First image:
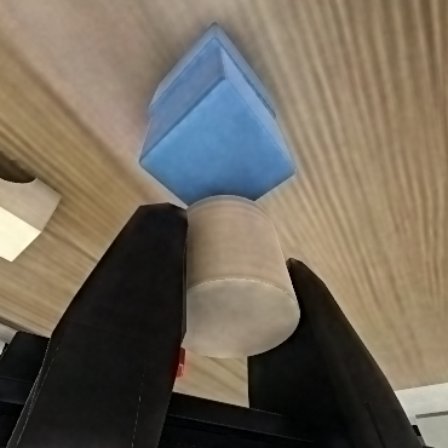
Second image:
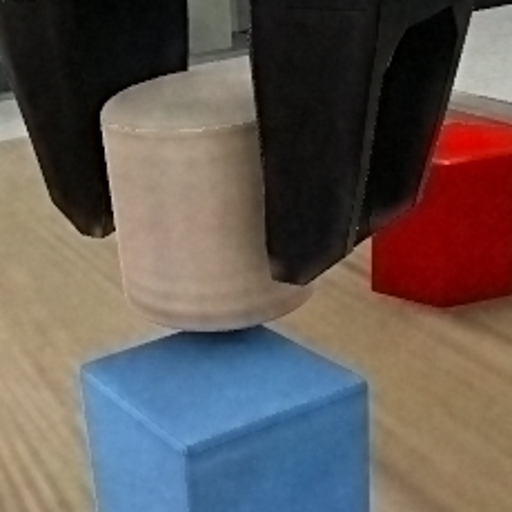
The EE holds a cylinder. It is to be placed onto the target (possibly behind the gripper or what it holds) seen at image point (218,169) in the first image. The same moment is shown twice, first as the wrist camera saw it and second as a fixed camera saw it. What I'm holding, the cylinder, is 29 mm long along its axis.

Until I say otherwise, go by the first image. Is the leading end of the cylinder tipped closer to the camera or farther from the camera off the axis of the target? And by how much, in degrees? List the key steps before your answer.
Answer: If it were straight, the cylinder would be seen about 44° from end-on
It's seen about 39° from end-on
Its tail end leans 44 - 39 = 5° closer to the camera, so its leading end points farther from the camera
Final answer: Farther, 5 deg
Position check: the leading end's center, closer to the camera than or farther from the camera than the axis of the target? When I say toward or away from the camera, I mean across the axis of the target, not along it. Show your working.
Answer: The first image: leading end at (222, 237), target at (218, 169)
The second image: leading end at (220, 287), target at (215, 369)
Let g be the gap along the axis, d the offset away from the first image's camera, and s the offset to the right in the first image
s ≈ 0.1 mm
In the first image it looks 18.9 mm out along the axis: 0.51 g + 0.86 d = 18.9
In the second image it looks 12.2 mm out along the axis: 0.9 g + 0.44 d + 0.04 s = 12.2
Solving: g = 4.0 mm, d = 19.6 mm
Final answer: Farther
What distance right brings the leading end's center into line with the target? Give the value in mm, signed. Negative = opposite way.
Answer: -0.1
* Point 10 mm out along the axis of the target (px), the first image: (219, 192)
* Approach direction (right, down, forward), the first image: [0.02, -0.71, 0.70]
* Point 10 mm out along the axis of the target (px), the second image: (210, 300)
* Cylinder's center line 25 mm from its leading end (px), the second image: (206, 126)
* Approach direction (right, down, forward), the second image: [0.13, 0.90, 0.42]
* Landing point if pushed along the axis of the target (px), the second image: (222, 311)
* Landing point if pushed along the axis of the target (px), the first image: (222, 228)
